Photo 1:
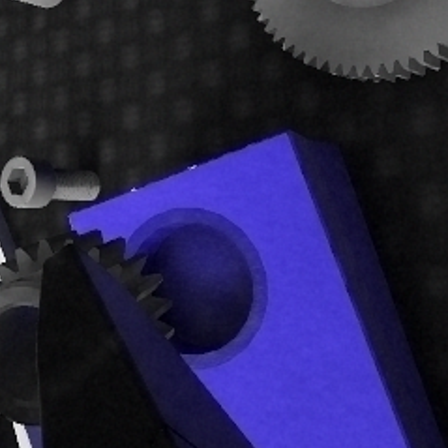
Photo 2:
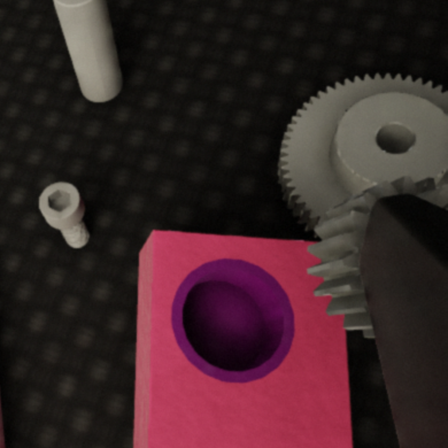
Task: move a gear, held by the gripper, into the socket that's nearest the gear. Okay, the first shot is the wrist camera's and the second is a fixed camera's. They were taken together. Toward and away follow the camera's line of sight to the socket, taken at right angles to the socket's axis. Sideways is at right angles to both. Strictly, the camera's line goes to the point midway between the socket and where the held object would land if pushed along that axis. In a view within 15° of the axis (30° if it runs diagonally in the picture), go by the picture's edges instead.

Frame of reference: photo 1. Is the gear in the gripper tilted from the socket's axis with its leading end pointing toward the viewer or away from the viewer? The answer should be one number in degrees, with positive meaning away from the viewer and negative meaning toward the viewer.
2
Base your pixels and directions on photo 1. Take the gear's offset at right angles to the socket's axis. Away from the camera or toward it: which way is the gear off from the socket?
toward
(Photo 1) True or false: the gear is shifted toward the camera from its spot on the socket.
True
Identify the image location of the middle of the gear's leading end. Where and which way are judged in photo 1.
x=90, y=315
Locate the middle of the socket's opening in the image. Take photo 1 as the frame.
x=188, y=287
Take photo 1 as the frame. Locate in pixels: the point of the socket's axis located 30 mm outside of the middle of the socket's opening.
x=132, y=299
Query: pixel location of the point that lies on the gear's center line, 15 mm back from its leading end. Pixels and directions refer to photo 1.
x=45, y=342
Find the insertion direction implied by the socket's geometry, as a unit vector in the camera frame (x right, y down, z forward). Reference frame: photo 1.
[0.40, 0.13, 0.91]
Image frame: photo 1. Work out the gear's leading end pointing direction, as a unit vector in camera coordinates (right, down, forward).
[0.34, 0.03, 0.94]
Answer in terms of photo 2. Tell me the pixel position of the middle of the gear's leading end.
x=377, y=265
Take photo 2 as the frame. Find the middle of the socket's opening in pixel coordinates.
x=233, y=319
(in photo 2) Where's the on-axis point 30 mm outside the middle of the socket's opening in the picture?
x=281, y=293
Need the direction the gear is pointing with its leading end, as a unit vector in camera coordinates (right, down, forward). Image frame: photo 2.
[-0.09, 0.14, 0.99]
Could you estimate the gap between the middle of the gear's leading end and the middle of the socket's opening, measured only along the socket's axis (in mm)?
57.1
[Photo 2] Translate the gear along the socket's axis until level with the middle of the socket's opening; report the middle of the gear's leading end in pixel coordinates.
x=250, y=325
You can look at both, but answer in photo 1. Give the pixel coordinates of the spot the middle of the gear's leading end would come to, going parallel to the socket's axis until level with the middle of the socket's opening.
x=210, y=286
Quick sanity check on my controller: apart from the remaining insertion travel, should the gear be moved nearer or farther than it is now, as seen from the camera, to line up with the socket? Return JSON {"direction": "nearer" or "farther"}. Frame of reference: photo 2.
{"direction": "nearer"}
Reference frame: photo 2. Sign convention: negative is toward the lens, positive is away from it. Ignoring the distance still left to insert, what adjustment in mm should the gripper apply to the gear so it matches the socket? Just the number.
-3.1
